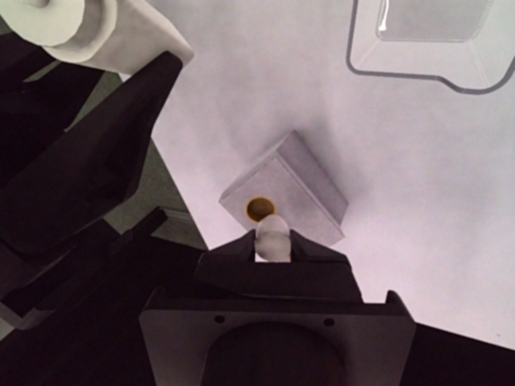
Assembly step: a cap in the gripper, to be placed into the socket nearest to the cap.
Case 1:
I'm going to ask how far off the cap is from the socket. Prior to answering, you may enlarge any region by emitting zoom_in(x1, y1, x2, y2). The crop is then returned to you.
zoom_in(230, 170, 330, 270)
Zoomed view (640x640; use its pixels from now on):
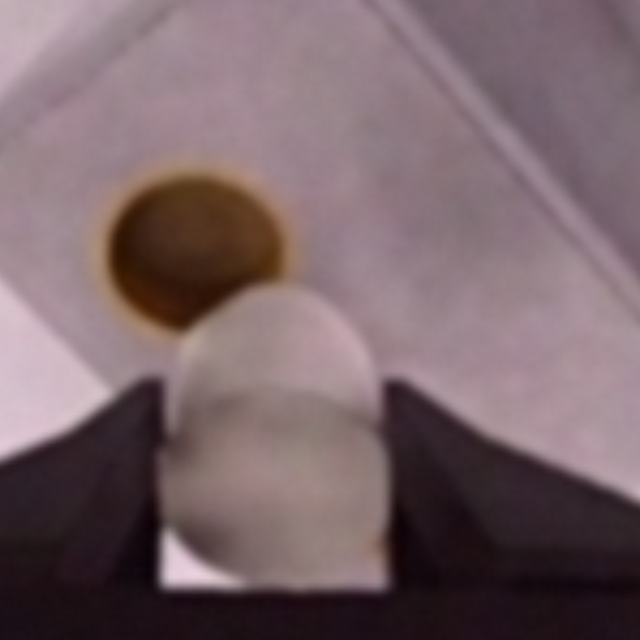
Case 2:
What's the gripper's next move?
Move the cap 11 mm to the left and 3 mm nearer to the camera. Then push it straight in.
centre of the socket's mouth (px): (195, 256)
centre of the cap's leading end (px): (274, 370)
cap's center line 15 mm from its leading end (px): (275, 435)
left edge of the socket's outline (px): (106, 253)
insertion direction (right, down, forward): [0.05, -0.40, 0.91]
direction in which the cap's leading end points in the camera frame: [0.05, -0.39, 0.92]
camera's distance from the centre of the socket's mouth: 23.4 cm
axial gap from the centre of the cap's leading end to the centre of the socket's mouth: 24 mm
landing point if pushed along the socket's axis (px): (274, 279)
